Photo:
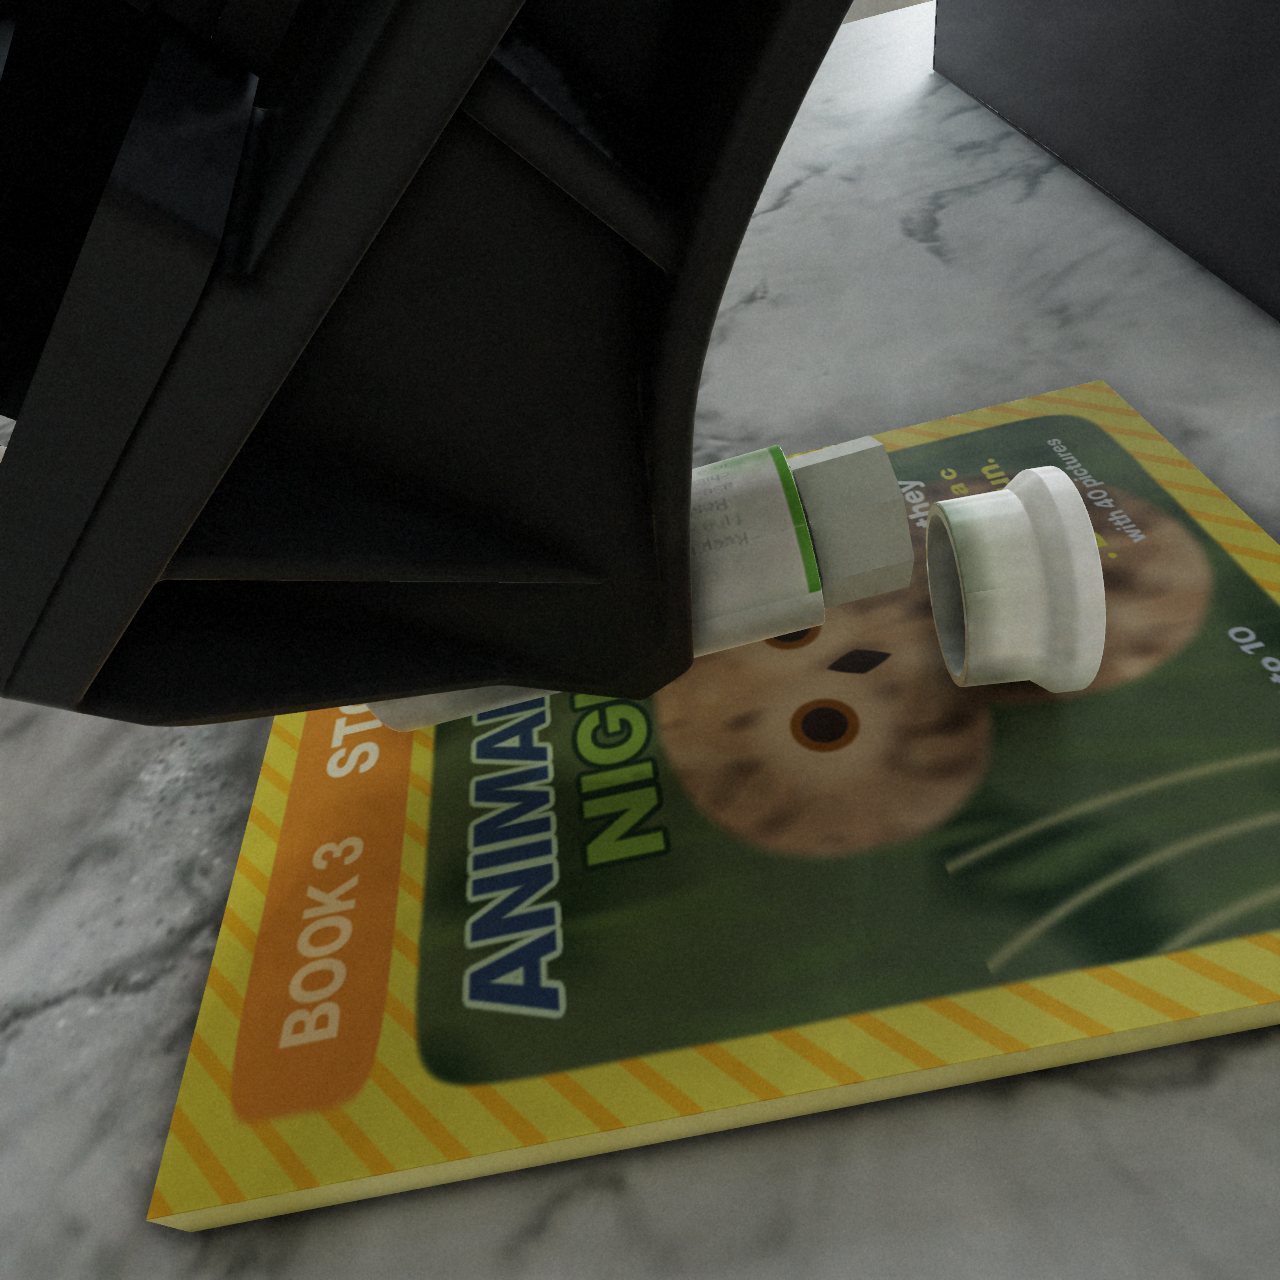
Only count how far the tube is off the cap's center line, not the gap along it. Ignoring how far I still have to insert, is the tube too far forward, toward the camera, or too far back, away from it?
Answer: It's too far forward.

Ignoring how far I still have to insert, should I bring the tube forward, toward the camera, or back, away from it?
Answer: I should bring it back.

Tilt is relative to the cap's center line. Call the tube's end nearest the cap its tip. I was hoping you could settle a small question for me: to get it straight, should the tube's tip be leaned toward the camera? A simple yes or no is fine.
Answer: Yes

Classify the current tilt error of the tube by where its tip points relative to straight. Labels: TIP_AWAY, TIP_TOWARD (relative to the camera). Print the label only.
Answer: TIP_AWAY

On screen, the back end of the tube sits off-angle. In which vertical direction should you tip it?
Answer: Up

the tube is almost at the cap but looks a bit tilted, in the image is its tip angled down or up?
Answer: its tip is angled up.

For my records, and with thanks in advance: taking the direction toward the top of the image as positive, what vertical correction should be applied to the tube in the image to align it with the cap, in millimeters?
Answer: -14.2 mm

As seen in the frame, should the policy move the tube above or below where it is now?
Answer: Below
